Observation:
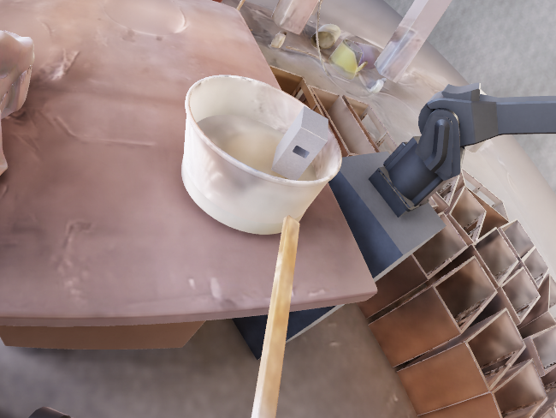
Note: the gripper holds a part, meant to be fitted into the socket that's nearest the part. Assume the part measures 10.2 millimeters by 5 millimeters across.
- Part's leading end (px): [291, 220]
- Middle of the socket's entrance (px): [301, 151]
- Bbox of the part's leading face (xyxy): [283, 214, 300, 226]
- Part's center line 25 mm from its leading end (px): [287, 250]
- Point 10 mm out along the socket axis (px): [299, 159]
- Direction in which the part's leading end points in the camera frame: [0.12, -0.67, 0.73]
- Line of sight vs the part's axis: 45°
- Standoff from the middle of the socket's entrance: 74.9 mm
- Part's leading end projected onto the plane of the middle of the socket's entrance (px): [301, 152]
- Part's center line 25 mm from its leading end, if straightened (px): [287, 251]

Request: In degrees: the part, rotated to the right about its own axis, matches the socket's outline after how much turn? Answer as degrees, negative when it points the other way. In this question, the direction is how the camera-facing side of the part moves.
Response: -14

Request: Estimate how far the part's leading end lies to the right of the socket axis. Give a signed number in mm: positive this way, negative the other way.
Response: 0.4
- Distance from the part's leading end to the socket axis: 0.4 mm
